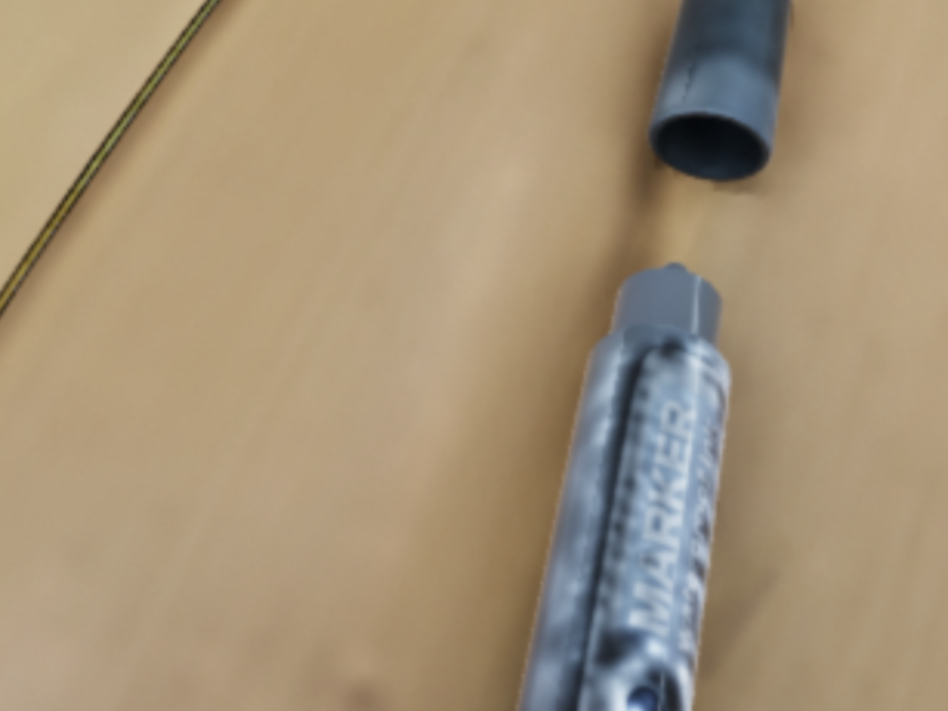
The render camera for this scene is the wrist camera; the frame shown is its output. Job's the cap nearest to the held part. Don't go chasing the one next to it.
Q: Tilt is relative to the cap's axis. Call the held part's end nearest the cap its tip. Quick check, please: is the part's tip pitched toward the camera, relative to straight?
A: No

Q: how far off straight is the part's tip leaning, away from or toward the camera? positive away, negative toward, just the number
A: +15°

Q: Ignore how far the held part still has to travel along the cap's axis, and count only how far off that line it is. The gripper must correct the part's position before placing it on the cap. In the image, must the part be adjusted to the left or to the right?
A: To the right

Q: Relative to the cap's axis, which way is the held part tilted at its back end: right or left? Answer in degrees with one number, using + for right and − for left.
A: 1

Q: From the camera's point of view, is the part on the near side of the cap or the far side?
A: The near side.
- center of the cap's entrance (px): (709, 147)
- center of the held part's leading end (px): (676, 266)
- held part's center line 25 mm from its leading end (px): (653, 405)
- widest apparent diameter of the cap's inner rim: 108 px
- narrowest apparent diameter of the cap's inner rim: 60 px
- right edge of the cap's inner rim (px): (762, 158)
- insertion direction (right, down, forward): [0.15, -0.88, 0.44]
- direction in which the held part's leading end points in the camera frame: [0.10, -0.75, 0.65]
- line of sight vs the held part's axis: 46°
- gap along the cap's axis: 22 mm
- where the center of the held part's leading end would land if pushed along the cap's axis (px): (700, 139)
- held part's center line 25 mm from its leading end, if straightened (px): (645, 428)
